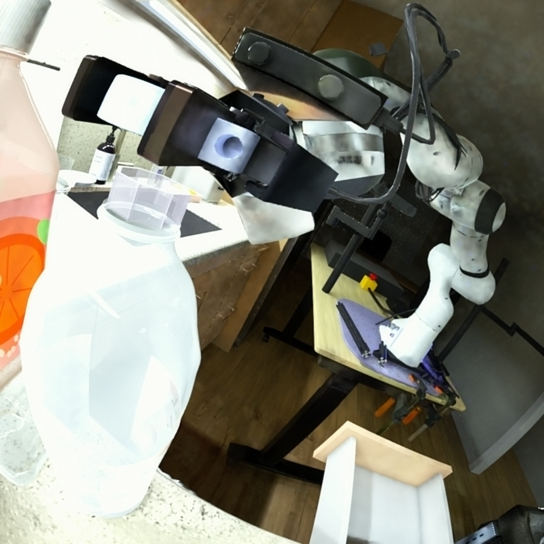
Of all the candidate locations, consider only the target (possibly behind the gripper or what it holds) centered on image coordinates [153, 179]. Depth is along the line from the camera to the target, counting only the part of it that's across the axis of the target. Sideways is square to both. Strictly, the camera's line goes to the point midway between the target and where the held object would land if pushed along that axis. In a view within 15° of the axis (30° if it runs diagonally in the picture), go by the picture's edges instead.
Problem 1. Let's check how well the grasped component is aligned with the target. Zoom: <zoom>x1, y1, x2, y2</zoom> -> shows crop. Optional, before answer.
<zoom>40, 50, 240, 250</zoom>
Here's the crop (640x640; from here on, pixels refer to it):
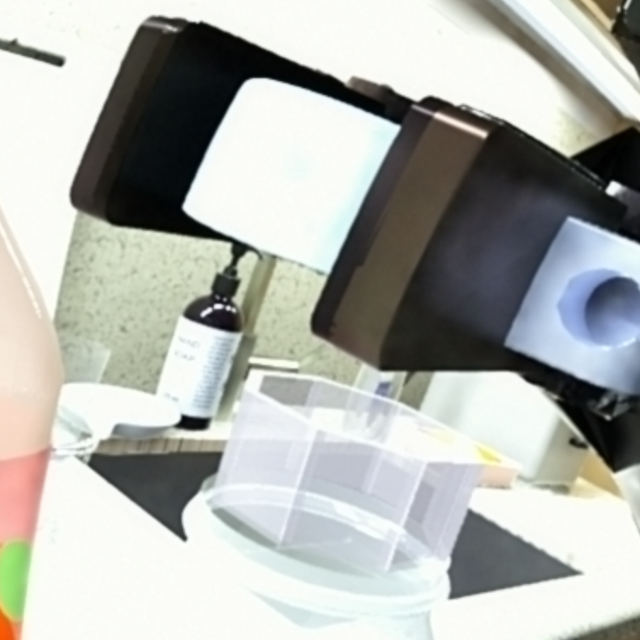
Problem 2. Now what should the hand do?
Swing the grasped component's upper end 2.6° to the left, pivoting on its lower end. Shift the grasped component 9.9 mm to the right and 7.3 mm nearer to the camera. Then slide it straight on.
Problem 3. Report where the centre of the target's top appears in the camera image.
(364, 413)
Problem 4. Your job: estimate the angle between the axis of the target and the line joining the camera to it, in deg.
79.1
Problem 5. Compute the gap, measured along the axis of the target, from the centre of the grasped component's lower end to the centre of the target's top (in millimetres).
12.8
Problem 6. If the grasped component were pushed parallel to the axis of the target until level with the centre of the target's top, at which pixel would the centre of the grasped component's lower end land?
(280, 373)
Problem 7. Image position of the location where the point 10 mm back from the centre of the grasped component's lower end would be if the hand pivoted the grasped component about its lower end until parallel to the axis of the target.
(363, 170)
